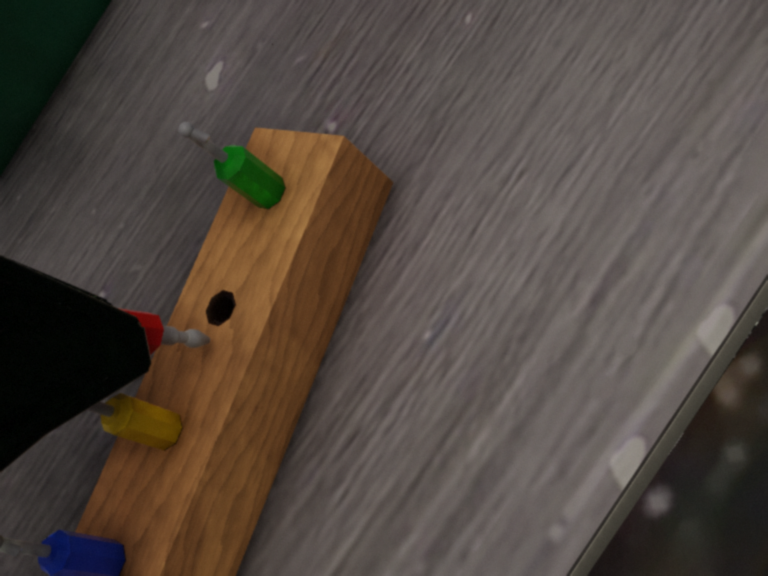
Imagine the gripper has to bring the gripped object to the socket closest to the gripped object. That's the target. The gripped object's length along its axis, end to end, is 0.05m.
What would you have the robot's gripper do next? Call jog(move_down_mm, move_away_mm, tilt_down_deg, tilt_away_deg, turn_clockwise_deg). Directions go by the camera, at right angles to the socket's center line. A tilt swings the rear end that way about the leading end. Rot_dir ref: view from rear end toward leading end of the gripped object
jog(-8.3, 4.2, -14, 0, 0)
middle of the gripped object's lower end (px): (208, 340)
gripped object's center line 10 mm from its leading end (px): (175, 336)
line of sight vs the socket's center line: 47.4°
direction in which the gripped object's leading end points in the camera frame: [0.60, 0.14, 0.79]
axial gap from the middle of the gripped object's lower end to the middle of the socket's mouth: 2 mm
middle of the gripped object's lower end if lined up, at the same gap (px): (214, 304)
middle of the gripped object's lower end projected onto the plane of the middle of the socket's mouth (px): (215, 343)
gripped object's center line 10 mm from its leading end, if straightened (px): (179, 326)
